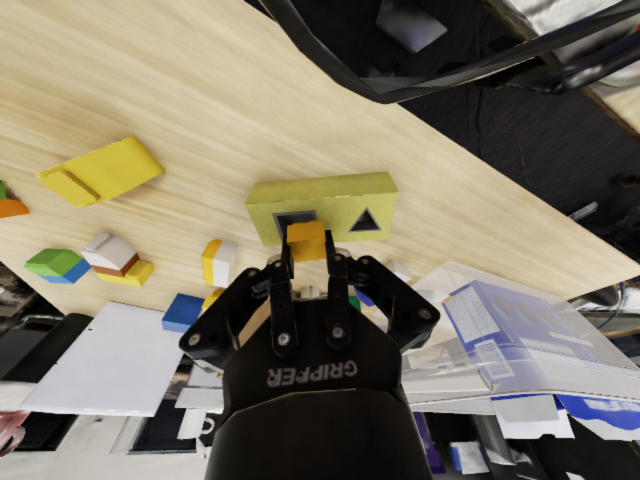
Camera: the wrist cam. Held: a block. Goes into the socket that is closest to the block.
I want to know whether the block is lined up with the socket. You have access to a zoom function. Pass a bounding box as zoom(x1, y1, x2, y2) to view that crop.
zoom(240, 170, 340, 270)
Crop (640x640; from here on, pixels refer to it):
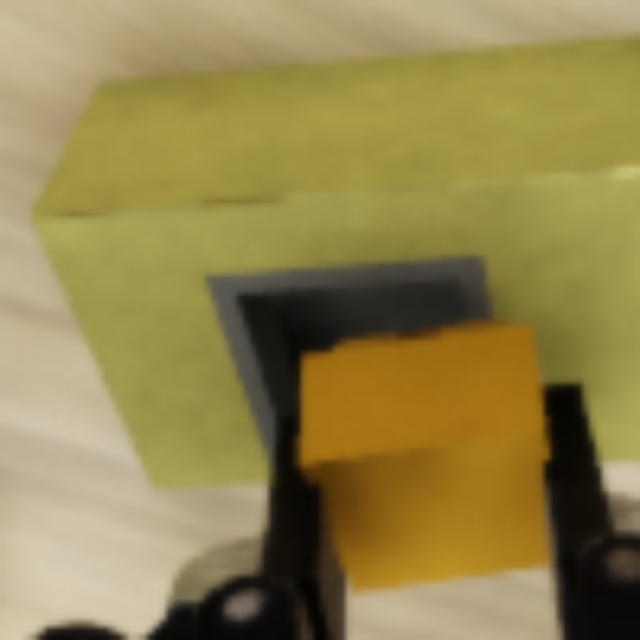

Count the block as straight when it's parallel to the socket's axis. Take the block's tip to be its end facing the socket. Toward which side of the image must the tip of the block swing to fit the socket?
Right

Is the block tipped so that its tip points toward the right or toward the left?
Its tip points toward the left.

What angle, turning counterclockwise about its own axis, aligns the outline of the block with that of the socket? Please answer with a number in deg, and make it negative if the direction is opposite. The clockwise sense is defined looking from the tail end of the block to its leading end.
-1

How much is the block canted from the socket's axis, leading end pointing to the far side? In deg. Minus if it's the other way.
-5

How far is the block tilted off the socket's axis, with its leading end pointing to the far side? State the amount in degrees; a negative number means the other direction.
-5

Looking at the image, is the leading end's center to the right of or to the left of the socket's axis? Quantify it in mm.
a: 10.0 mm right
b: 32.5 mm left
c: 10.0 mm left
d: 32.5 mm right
a
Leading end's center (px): (433, 389)
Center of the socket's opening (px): (368, 372)
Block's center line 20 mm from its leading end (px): (440, 496)
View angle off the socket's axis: 42°
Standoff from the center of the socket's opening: 2.9 mm
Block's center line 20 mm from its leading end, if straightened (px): (424, 486)
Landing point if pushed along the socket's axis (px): (434, 376)
